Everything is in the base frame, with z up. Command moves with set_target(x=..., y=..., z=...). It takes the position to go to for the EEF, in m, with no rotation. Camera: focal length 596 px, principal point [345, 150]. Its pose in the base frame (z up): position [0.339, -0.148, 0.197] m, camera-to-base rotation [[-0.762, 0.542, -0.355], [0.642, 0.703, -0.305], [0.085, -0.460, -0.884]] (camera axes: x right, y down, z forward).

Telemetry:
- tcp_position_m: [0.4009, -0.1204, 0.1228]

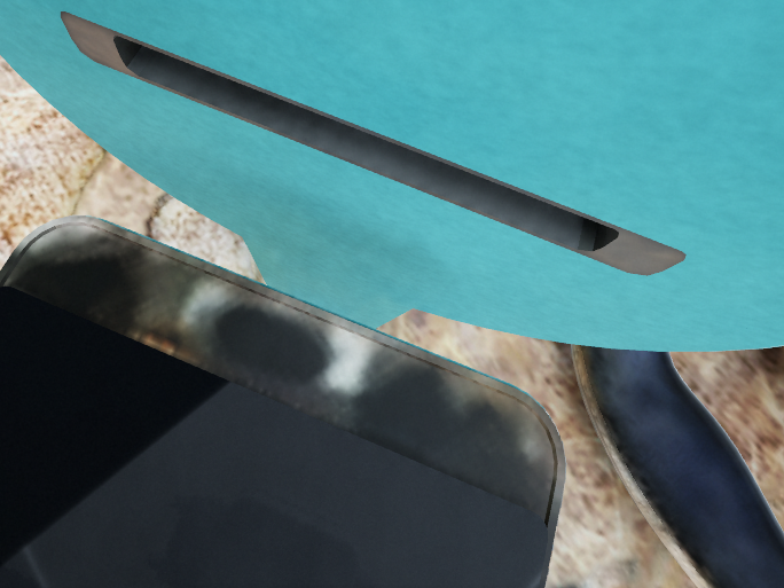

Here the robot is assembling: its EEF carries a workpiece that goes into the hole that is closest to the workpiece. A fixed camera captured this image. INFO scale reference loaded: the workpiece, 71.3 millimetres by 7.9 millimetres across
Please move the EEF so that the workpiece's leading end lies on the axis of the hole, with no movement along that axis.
set_target(x=0.4017, y=-0.1218, z=0.1279)
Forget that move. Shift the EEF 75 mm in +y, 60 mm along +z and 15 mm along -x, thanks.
set_target(x=0.3859, y=-0.0454, z=0.1828)
